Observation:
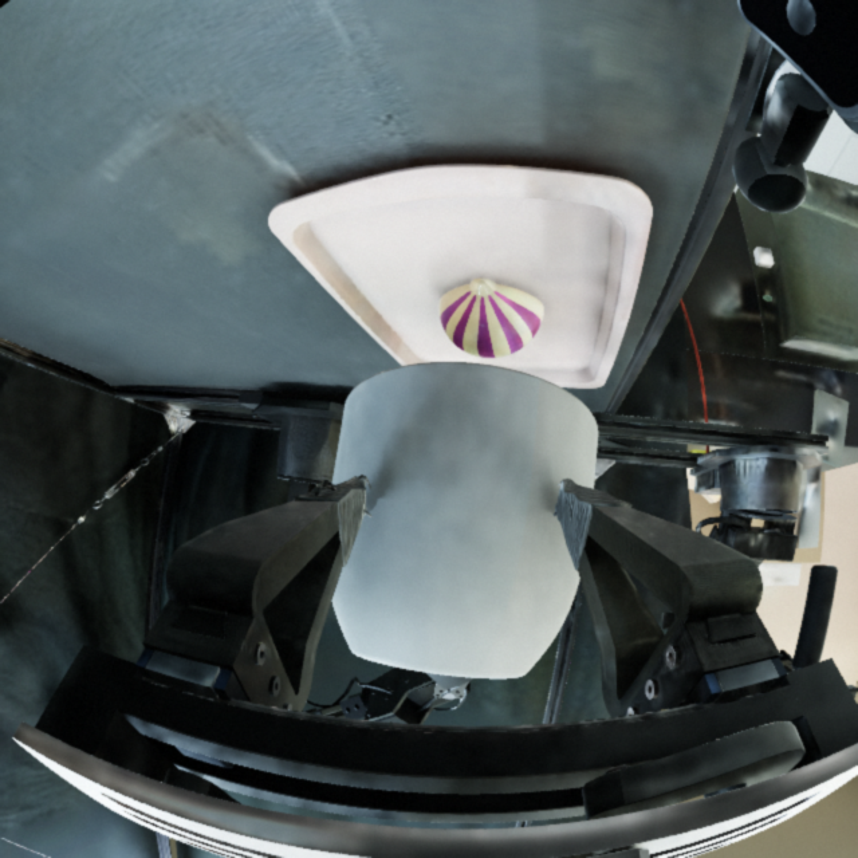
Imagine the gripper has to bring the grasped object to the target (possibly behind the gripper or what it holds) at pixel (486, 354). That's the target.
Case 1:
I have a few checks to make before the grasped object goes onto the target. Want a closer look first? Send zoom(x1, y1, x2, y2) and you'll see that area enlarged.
zoom(310, 200, 670, 560)
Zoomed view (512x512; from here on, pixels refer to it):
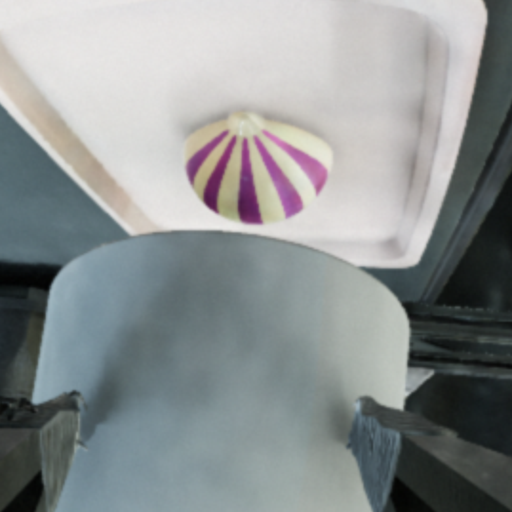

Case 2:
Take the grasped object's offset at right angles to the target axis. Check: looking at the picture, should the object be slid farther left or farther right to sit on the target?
Farther right

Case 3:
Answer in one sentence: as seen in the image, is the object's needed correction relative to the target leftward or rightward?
Its needed correction is rightward.

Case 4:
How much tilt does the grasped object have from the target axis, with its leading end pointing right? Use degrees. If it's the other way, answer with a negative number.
-0.3

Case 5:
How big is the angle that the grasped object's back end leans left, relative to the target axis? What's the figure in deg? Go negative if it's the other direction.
-0.3

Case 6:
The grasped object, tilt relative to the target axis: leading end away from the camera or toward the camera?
Away

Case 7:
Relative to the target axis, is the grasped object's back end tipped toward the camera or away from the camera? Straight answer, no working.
Toward

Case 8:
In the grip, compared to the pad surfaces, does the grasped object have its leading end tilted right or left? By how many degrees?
Right, 6.0 deg

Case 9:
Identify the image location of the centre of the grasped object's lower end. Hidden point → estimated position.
(227, 329)

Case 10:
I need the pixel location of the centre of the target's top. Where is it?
(251, 219)

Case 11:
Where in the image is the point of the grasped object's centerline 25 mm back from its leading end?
(219, 396)

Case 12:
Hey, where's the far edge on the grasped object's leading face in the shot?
(221, 391)

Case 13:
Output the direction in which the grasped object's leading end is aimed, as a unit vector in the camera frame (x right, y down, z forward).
[0.14, -0.89, 0.43]

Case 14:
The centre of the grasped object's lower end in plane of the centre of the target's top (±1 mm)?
No

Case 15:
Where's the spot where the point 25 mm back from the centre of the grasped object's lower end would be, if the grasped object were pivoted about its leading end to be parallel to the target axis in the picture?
(219, 400)

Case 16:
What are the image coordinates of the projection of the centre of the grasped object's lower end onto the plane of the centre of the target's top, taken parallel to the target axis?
(240, 218)
